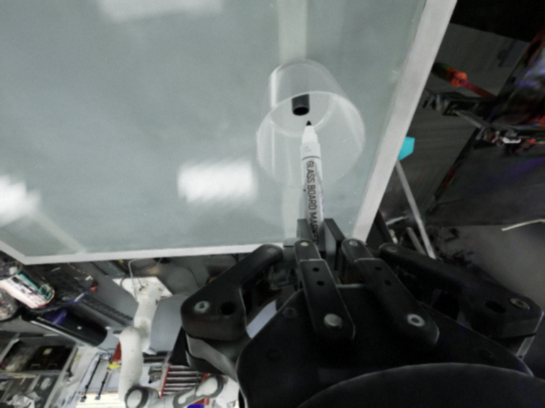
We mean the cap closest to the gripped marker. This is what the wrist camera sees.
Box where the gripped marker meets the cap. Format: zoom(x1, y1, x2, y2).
zoom(250, 60, 350, 160)
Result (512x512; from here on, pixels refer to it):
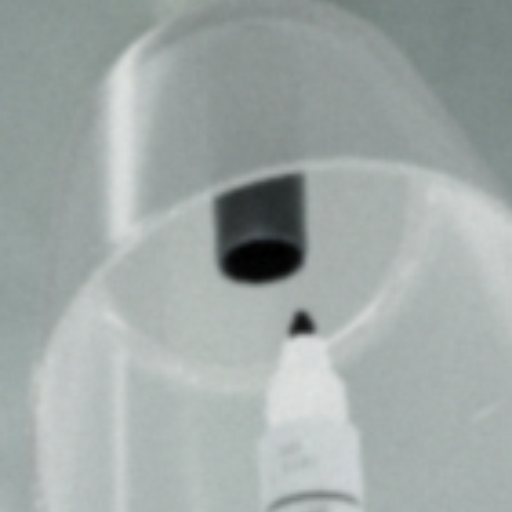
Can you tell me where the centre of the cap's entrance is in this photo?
[261, 260]
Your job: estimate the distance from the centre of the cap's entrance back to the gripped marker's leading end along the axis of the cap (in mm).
11.4
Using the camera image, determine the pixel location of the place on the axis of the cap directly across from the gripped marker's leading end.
[264, 323]
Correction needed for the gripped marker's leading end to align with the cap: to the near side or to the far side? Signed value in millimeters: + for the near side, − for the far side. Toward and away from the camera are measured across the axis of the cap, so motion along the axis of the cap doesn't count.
-2.5
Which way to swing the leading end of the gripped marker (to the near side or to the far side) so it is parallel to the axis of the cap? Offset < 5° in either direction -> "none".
near side
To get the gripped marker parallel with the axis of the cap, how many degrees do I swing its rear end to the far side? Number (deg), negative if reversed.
7
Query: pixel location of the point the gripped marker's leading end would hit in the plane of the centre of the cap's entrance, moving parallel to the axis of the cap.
[297, 248]
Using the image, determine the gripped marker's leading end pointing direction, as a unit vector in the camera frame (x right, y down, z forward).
[-0.01, -0.96, 0.27]
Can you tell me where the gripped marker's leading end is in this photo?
[301, 311]
